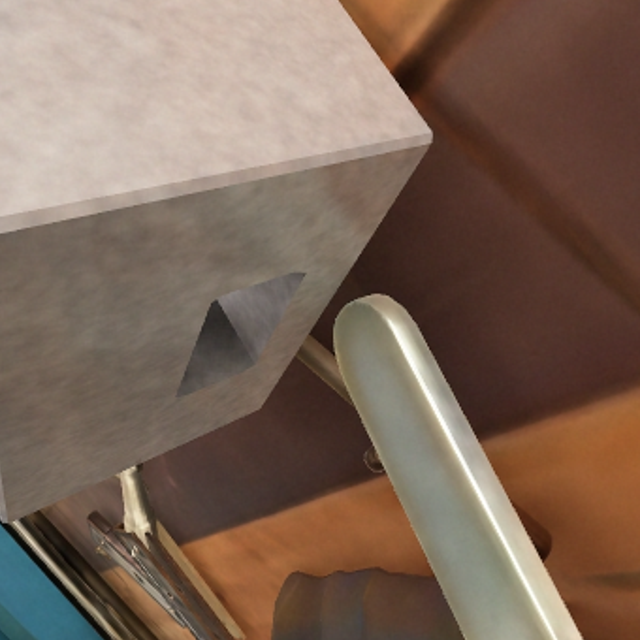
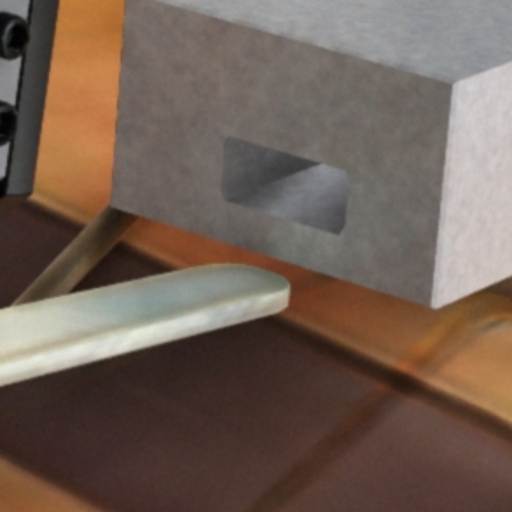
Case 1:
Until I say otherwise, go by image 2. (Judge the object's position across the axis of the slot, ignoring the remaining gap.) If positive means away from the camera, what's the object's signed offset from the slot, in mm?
+7.8 mm
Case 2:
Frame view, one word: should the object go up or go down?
up
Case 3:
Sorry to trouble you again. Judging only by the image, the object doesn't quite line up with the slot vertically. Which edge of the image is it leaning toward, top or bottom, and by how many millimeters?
Bottom, 11.4 mm
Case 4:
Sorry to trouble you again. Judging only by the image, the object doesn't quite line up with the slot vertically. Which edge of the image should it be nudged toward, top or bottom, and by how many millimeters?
Top, 11.4 mm
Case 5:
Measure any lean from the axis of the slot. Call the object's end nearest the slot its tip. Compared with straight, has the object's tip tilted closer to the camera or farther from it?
Closer to the camera.
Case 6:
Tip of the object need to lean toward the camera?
No
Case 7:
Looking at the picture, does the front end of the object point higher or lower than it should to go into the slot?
lower
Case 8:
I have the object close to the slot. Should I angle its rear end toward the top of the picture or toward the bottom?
Bottom
